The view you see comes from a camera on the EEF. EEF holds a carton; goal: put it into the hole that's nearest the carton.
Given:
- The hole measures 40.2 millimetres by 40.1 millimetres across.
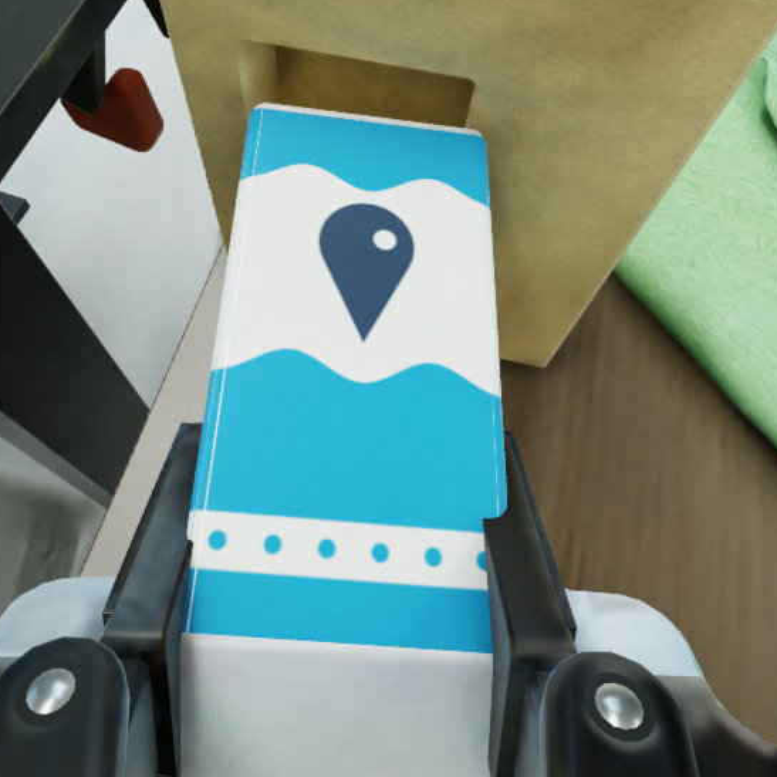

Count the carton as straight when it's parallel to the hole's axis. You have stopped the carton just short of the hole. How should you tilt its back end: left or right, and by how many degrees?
Left, 10°
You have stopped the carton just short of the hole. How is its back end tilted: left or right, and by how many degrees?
Right, 10°
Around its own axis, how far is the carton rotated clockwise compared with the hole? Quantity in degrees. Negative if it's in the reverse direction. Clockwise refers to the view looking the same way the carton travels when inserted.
+6
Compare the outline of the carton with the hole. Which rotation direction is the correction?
Counterclockwise
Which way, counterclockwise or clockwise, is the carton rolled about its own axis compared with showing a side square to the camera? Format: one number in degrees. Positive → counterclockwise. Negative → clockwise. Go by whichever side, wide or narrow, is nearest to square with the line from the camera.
-5
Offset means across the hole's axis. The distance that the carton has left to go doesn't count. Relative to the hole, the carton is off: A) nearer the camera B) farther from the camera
B
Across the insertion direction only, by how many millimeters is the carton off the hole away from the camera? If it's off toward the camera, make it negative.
+5.9 mm
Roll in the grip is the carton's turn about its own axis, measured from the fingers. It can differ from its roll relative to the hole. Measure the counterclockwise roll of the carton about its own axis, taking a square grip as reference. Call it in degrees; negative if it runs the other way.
-7
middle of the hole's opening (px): [352, 140]
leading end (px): [356, 178]
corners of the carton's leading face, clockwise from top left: [252, 96], [485, 123], [434, 240], [253, 221]
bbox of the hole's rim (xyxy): [233, 37, 481, 222]
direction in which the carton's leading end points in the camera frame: [0.05, -0.86, 0.50]
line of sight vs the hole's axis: 51°
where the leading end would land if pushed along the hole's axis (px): [360, 163]
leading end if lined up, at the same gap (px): [348, 155]
